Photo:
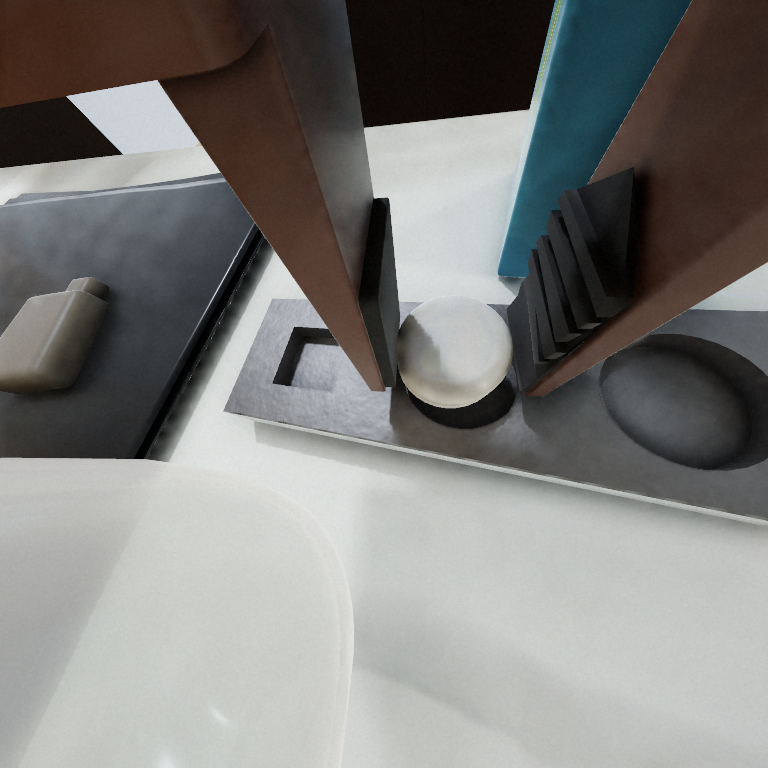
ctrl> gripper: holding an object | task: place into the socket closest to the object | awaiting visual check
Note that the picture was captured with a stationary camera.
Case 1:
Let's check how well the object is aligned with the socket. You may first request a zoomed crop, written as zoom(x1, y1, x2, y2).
zoom(360, 220, 640, 500)
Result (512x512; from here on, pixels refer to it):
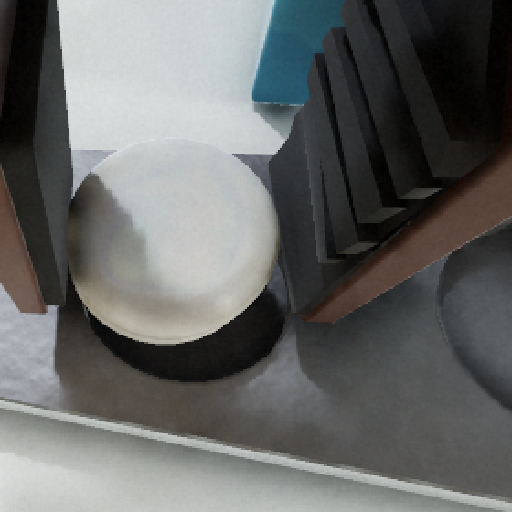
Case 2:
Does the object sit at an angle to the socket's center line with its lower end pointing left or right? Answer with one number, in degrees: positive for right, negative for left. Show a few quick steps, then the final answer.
Lower end at [160, 253]
10 mm back along its center line: [168, 232]
If it were straight, that would be at [161, 224]
The difference has a component of 7.6 px right
At about 6.79 px/mm, that's 7.6 / 6.79 = 1.1 mm
Its upper end leans asin(1.1 / 10) = 6° that way, so its lower end points left
So: -6
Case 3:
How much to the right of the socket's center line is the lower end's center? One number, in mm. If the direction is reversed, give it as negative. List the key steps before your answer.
Lower end at [160, 253], socket at [183, 278]
Gap along the axis ≈ 3.9 mm
Pushed straight in, it lands at [160, 263]
Its miss has a component of 24.7 px left
Scale that way ≈ 5.8 px/mm
Offset = 24.7 / 5.8 = 4.3 mm
So: -4.3
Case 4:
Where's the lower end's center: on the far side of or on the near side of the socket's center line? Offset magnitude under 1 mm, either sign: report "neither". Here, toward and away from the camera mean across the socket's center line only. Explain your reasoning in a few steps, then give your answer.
Lower end at [160, 253], socket at [183, 278]
Gap along the axis ≈ 3.9 mm
Pushed straight in, it lands at [160, 263]
Its miss has a component of 12.9 px to the far side
Scale that way ≈ 5.09 px/mm
Offset = 12.9 / 5.09 = 2.5 mm
So: far side
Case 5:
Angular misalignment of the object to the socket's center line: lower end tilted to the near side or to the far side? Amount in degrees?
7° to the far side
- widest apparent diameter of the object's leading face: 189 px
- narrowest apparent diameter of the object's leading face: 174 px
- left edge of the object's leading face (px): [69, 245]
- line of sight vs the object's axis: 20°
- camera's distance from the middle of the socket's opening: 8.2 cm
